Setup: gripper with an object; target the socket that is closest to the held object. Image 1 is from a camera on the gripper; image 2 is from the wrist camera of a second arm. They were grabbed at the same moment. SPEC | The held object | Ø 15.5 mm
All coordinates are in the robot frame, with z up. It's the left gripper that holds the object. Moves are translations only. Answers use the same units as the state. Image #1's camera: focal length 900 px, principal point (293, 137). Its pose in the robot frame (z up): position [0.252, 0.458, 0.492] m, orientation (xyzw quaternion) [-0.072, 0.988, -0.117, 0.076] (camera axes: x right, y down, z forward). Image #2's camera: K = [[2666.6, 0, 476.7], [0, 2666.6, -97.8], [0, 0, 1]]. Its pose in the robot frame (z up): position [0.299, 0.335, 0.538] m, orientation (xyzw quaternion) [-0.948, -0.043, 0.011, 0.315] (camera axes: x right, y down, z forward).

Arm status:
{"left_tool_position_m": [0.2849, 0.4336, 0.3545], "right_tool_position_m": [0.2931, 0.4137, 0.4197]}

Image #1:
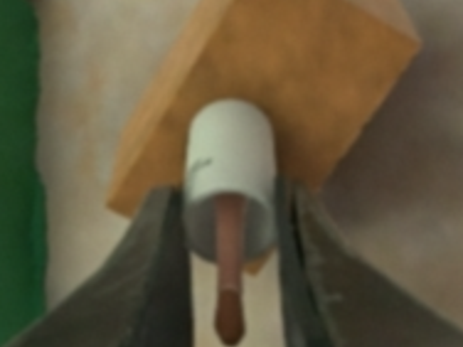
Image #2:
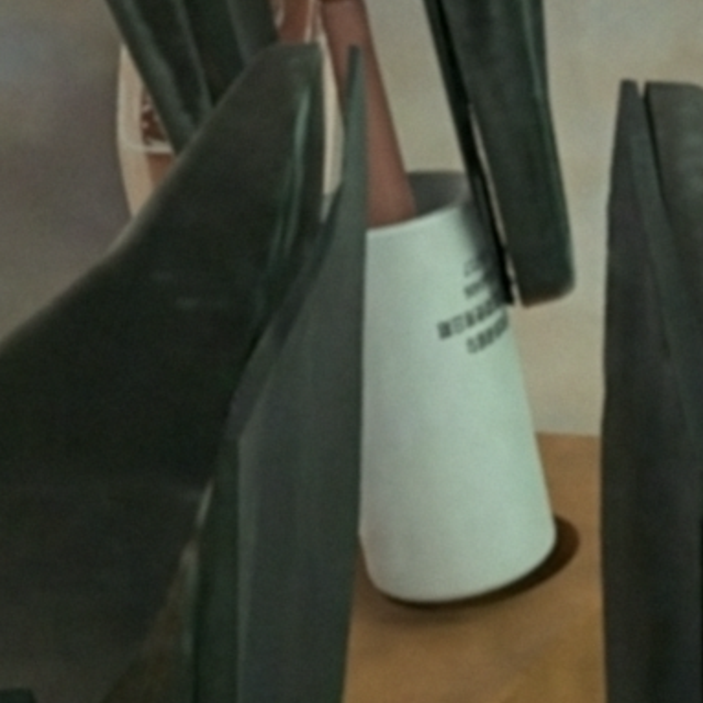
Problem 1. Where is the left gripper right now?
[0.2849, 0.4336, 0.3545]
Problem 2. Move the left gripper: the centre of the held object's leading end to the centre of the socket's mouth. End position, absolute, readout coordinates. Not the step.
[0.2859, 0.4357, 0.3500]
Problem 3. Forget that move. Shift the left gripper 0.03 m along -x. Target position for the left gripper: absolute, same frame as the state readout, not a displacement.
[0.2549, 0.4336, 0.3545]
